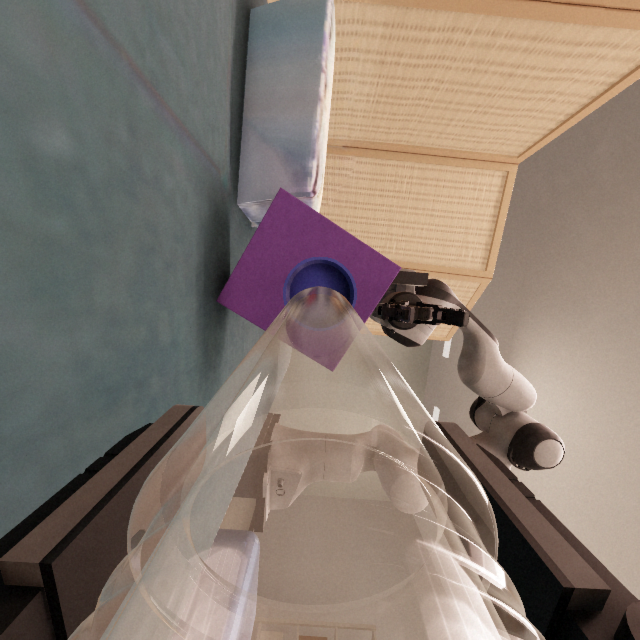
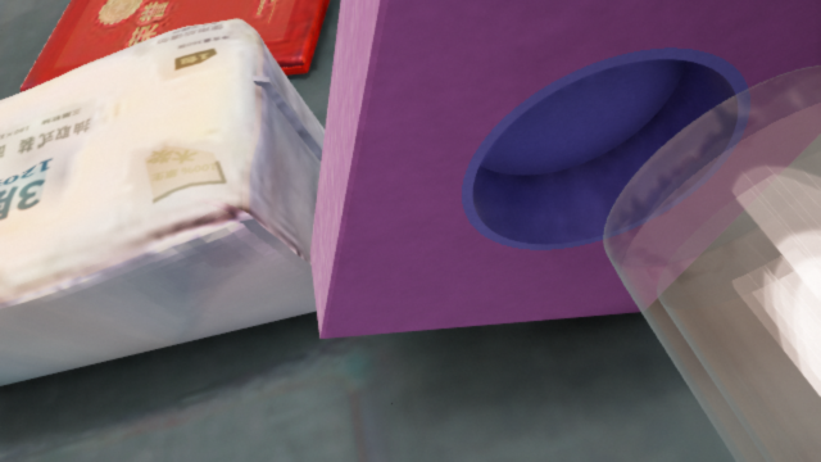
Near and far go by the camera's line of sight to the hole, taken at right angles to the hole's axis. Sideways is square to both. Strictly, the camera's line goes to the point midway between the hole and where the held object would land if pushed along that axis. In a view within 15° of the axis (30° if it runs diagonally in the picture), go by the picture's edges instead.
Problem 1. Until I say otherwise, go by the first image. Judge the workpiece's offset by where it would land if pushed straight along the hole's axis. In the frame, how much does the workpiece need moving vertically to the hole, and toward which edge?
25.1 mm, toward the top edge

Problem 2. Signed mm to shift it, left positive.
-1.1 mm

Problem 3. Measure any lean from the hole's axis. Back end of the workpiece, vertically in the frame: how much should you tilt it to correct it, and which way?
8°, up

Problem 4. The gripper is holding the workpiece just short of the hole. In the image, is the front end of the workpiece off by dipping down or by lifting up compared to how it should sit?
up

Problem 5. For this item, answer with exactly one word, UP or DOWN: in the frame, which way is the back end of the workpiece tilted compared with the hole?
DOWN
